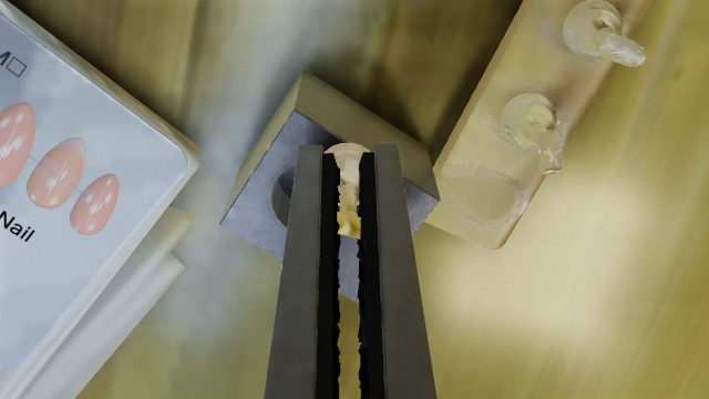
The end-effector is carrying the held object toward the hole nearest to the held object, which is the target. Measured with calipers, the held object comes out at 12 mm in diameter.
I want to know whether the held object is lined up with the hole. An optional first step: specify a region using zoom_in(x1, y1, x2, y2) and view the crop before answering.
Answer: zoom_in(210, 0, 480, 270)
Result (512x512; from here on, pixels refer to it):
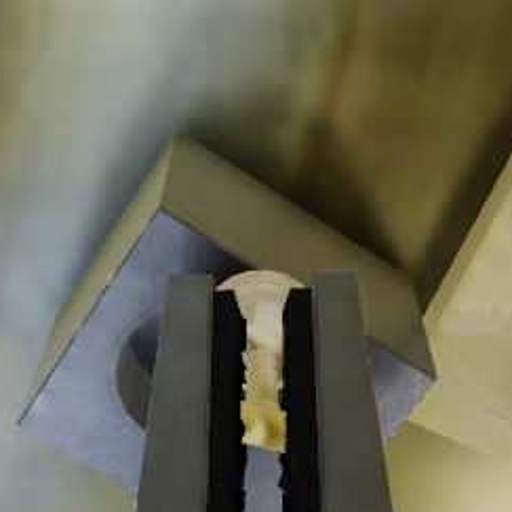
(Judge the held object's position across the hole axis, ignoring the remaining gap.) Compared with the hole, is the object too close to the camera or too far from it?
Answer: Too close
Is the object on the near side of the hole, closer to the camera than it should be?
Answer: Yes
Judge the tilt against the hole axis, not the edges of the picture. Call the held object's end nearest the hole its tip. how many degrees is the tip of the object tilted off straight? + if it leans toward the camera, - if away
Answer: +5°
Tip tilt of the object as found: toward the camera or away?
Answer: As found, the tip is tilted 5° toward the camera.
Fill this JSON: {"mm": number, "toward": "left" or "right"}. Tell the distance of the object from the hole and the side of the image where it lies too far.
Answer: {"mm": 7, "toward": "right"}
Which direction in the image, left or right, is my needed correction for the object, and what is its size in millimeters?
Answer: Left, 7 mm
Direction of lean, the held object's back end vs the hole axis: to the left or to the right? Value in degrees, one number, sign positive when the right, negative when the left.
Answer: +1
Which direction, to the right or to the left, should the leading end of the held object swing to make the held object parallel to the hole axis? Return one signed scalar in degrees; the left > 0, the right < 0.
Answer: -1
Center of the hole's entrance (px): (191, 378)
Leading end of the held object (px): (261, 323)
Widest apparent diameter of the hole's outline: 150 px
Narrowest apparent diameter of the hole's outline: 136 px
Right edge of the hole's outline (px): (266, 383)
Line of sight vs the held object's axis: 26 deg
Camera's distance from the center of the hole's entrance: 15.2 cm
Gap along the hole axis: 1 mm
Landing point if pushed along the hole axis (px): (261, 320)
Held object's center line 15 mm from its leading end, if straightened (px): (260, 383)
